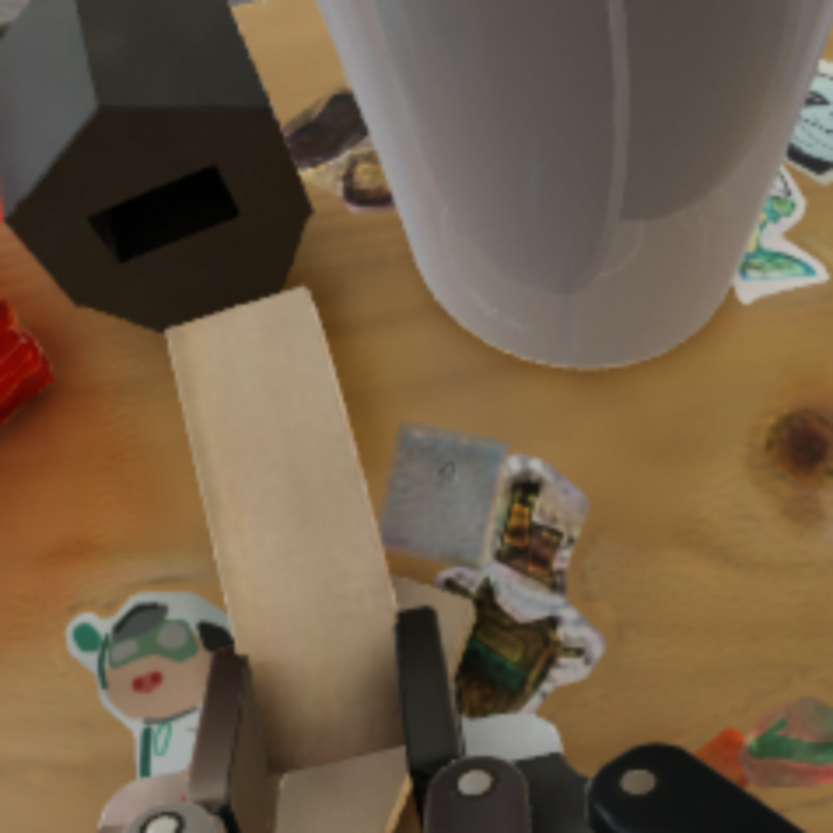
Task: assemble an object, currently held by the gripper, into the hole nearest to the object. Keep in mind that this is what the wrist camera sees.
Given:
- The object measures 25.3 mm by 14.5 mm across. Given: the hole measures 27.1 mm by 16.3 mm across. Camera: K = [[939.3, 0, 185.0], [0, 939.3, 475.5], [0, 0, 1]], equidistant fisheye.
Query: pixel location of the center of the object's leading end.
[243, 321]
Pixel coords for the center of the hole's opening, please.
[164, 216]
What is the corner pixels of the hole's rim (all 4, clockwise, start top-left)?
[85, 217], [214, 164], [241, 215], [119, 264]
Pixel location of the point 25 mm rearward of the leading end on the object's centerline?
[277, 454]
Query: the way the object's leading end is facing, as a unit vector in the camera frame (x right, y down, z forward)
[-0.20, -0.94, 0.28]
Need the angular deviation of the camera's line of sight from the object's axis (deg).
66
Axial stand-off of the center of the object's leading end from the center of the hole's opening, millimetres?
32 mm
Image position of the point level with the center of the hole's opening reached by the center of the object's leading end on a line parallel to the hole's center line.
[207, 196]
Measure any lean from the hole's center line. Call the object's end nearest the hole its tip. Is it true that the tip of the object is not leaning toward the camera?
No
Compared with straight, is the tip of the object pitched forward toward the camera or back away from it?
The tip is pitched forward toward the camera.
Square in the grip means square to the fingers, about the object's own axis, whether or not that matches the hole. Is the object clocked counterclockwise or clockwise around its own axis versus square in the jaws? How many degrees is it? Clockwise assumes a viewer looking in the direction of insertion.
1° counterclockwise
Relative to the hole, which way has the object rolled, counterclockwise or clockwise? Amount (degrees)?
2° clockwise
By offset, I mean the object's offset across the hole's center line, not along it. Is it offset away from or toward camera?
Toward
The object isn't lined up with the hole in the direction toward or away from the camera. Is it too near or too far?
Too near
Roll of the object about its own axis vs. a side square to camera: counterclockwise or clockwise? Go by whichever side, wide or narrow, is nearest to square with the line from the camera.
Counterclockwise
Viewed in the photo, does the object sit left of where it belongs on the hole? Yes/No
No
